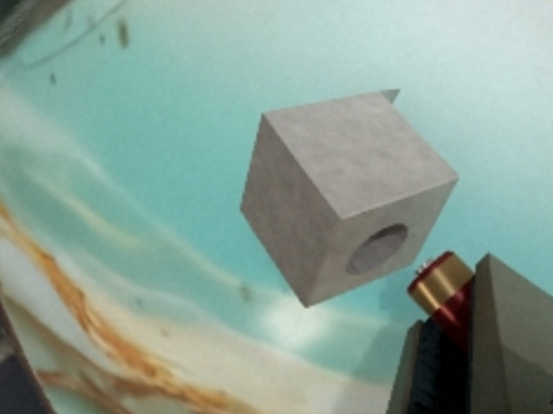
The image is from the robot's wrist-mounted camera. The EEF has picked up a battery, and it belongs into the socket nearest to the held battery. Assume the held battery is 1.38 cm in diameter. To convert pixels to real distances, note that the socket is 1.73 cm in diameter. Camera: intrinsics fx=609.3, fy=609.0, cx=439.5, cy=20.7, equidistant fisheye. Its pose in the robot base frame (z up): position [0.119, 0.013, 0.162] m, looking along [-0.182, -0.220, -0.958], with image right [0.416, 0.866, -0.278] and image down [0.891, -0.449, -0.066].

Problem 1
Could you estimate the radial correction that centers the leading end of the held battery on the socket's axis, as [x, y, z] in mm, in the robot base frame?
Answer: [1.7, -5.1, 2.1]
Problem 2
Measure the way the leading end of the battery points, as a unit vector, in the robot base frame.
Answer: [-0.91, -0.39, -0.11]
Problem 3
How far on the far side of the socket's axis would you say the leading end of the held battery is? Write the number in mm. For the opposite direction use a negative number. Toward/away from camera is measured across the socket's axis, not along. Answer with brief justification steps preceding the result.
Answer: Leading end at (423, 264), socket at (377, 250)
Gap along the axis ≈ 9.8 mm
Pushed straight in, it lands at (396, 233)
Its miss has a component of 1.1 px nearer to the camera
Scale that way ≈ 1.66 px/mm
Offset = 1.1 / 1.66 = 0.7 mm
Answer: -0.7
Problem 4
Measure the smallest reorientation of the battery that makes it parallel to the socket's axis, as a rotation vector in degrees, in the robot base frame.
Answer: [5, -12, 3]
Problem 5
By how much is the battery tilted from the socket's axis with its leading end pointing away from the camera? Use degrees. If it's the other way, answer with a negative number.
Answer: -13
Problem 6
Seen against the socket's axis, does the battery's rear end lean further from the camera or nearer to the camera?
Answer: further
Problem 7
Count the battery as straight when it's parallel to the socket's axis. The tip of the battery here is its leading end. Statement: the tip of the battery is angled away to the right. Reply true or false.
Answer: false
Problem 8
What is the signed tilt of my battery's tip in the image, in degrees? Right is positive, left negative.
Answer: -3°
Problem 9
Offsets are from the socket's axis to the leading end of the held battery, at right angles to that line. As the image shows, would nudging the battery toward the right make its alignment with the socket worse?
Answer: Yes
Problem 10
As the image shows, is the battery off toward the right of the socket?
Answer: Yes
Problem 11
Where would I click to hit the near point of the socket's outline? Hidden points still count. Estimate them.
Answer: (367, 238)
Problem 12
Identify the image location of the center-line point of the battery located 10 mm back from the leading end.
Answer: (454, 296)
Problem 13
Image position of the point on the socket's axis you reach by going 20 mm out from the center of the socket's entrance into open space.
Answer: (432, 315)
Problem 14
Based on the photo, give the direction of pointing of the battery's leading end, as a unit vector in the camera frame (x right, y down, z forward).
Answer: [-0.69, -0.63, 0.35]
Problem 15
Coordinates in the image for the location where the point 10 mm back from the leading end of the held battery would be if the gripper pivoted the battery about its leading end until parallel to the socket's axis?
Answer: (451, 297)
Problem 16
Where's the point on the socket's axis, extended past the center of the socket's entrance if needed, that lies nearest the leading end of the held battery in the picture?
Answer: (403, 281)
